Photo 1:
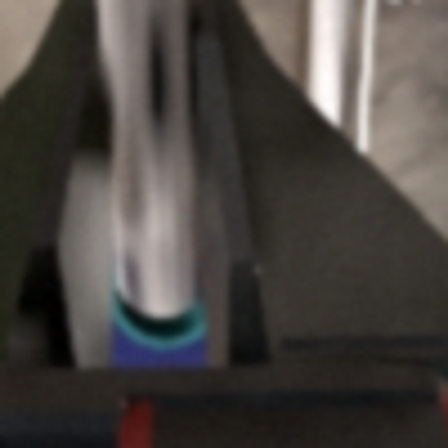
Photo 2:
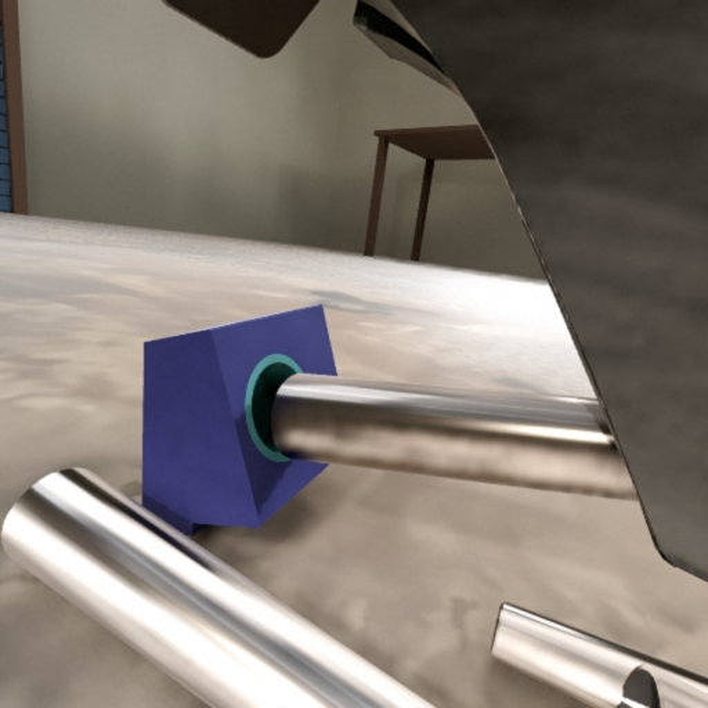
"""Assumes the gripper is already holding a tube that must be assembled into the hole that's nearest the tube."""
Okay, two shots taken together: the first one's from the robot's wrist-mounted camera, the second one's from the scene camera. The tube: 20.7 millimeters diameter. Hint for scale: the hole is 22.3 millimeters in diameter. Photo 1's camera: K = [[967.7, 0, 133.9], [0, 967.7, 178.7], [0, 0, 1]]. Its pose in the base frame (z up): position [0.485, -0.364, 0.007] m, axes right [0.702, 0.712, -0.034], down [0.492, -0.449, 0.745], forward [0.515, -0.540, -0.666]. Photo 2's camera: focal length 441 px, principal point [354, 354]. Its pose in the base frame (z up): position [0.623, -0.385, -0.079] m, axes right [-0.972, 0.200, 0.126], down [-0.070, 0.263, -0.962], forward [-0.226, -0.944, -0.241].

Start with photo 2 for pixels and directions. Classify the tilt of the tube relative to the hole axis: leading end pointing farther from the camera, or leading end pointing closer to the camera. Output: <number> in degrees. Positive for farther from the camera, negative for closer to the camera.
2
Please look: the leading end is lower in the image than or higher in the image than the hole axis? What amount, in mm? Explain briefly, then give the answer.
Leading end at [298, 415], hole at [282, 407]
Gap along the axis ≈ 4.0 mm
Pushed straight in, it lands at [284, 416]
Its miss has a component of 9.7 px down in the image
Scale that way ≈ 4.05 px/mm
Offset = 9.7 / 4.05 = 2.4 mm
Answer: 2.4 mm lower
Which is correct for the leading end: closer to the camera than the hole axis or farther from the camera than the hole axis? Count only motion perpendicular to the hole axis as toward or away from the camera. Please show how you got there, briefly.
Photo 2: leading end at [298, 415], hole at [282, 407]
Photo 1: leading end at [162, 273], hole at [165, 289]
Let g be the gap along the axis, d the offset away from photo 2's camera, and s the offset downward in photo 2
s ≈ 2.4 mm
In photo 2 it looks 3.7 mm out along the axis: 0.79 g + 0.61 d - 0.01 s = 3.7
In photo 1 it looks 0.4 mm across the axis (right is positive): -0.87 d + 0.49 s = 0.4
Solving: g = 4.0 mm, d = 0.9 mm
Answer: farther
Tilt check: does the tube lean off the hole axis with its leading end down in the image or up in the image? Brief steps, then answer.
Leading end at [298, 415]
50 mm back along its center line: [510, 437]
If it were straight, that would be at [510, 401]
The difference has a component of 35.4 px down in the image
At about 5.34 px/mm, that's 35.4 / 5.34 = 6.6 mm
Its back end leans asin(6.6 / 50) = 8° that way, so its leading end points up in the image
Answer: up
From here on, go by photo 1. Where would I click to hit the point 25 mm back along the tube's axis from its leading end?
[160, 224]
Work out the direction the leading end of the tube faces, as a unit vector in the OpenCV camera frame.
[0.04, 0.49, 0.87]
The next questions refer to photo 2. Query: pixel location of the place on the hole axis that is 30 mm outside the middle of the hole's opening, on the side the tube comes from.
[393, 398]
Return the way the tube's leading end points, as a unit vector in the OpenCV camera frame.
[-0.86, -0.01, 0.51]
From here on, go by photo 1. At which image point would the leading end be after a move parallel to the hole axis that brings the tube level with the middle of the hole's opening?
[164, 278]
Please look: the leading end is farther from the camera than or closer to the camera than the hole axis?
farther
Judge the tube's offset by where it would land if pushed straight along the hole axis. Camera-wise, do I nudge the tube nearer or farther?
nearer
